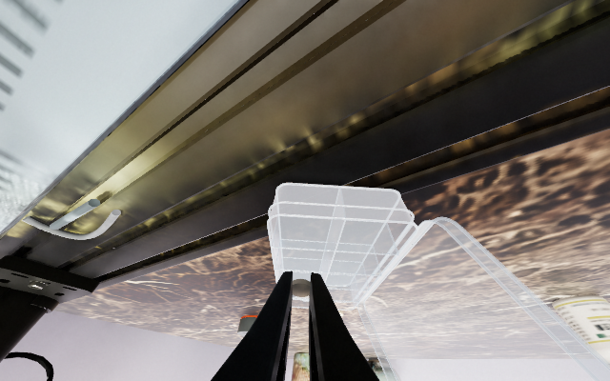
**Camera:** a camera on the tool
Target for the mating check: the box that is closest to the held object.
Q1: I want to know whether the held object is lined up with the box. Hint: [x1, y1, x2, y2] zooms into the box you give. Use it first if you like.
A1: [210, 190, 350, 330]
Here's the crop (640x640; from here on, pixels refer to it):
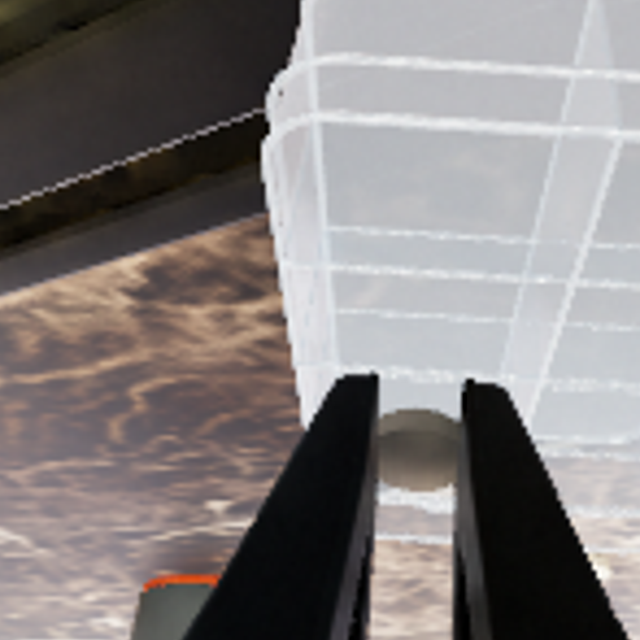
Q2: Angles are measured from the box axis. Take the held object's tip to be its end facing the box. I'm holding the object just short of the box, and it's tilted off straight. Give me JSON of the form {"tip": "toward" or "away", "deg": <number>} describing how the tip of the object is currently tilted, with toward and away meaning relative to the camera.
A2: {"tip": "away", "deg": 12}
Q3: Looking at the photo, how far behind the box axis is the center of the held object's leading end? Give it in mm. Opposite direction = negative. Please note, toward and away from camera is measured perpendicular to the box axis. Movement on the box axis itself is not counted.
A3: -17
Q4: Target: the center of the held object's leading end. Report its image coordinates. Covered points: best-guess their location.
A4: (419, 430)
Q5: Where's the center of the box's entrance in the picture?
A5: (416, 410)
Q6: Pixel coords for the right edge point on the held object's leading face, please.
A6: (471, 434)
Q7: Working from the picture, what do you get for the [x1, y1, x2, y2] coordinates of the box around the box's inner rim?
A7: [300, 365, 537, 449]
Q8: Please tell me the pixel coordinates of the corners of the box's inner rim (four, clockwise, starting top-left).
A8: (300, 365), (537, 380), (516, 449), (311, 436)
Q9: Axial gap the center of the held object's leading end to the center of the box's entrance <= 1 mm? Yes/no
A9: No
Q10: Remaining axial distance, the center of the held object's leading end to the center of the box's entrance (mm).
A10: 9 mm
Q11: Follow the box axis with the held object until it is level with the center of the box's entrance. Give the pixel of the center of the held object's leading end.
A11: (423, 357)
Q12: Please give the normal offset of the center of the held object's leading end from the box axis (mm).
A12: 17 mm
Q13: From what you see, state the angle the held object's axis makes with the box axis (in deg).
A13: 12 degrees
